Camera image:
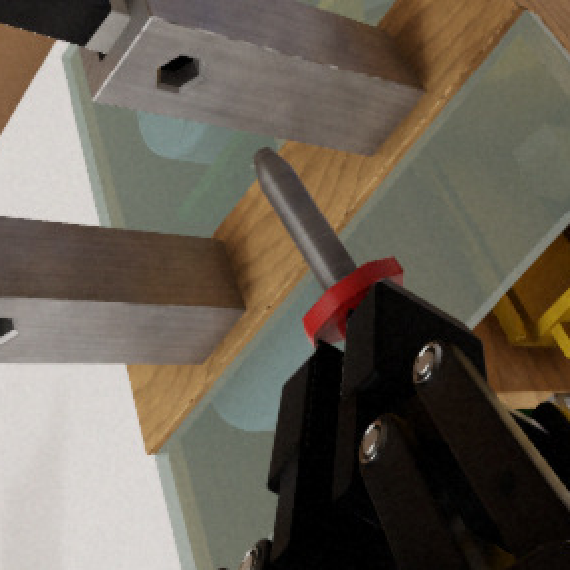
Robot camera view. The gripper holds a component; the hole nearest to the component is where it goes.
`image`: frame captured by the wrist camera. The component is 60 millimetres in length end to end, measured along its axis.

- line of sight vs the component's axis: 65°
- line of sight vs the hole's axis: 47°
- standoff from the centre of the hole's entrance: 20 mm
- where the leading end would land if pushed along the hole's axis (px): [225, 67]
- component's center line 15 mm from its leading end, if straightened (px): [292, 226]
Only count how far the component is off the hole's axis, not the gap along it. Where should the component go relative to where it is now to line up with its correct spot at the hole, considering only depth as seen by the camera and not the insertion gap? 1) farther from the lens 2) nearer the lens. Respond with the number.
2
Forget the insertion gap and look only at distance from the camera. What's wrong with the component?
Too far from the camera.
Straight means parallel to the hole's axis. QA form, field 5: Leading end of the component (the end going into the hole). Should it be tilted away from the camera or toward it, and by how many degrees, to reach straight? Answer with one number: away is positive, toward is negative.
11°
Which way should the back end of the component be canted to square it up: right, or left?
It should be canted left.
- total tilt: 14°
